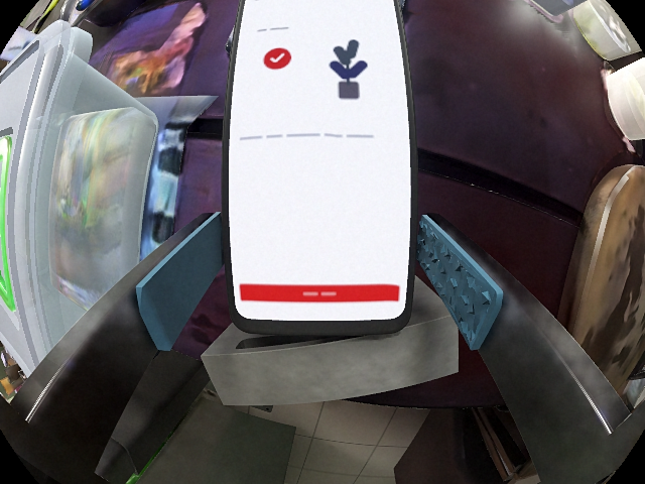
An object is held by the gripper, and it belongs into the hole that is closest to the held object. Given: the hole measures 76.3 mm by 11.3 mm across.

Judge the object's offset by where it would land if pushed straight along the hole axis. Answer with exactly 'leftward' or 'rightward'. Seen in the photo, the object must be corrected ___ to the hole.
leftward
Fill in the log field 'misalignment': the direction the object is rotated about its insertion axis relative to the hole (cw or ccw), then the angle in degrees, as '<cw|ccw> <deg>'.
ccw 4
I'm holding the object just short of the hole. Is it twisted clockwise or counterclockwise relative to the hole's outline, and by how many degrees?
Counterclockwise, 4 degrees.
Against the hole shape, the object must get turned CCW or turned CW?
CW
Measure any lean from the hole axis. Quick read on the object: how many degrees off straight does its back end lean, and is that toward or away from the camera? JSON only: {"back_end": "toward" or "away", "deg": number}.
{"back_end": "toward", "deg": 4}
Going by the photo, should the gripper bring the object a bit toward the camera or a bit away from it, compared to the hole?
A bit away from the camera, 13.6 mm.
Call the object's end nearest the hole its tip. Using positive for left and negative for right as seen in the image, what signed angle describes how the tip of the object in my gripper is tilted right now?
12°
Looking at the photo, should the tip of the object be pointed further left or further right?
It should be pointed further right.
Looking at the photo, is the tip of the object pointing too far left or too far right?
It's pointing too far left.
